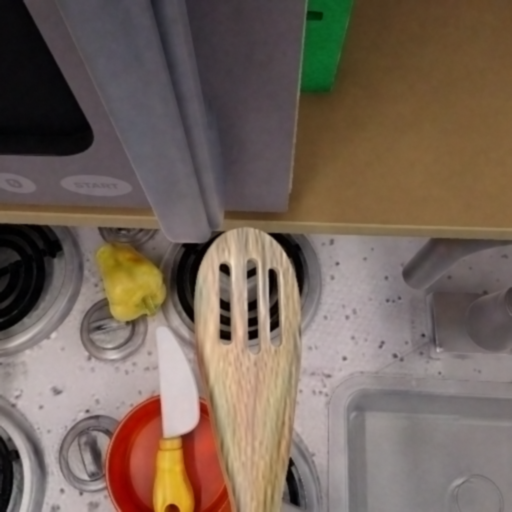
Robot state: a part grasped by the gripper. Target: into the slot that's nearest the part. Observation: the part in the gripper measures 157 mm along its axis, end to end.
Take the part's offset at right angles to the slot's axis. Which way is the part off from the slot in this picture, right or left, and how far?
Left, 11.4 mm
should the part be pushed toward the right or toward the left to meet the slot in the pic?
toward the right
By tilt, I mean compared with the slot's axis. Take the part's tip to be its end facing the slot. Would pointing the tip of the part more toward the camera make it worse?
Yes
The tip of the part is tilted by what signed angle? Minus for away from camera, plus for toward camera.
+4°
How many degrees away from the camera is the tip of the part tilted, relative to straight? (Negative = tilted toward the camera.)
-4°
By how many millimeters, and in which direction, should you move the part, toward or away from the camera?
7.9 mm toward the camera
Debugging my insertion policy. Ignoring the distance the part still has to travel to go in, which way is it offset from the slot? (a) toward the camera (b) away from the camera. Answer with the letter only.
b
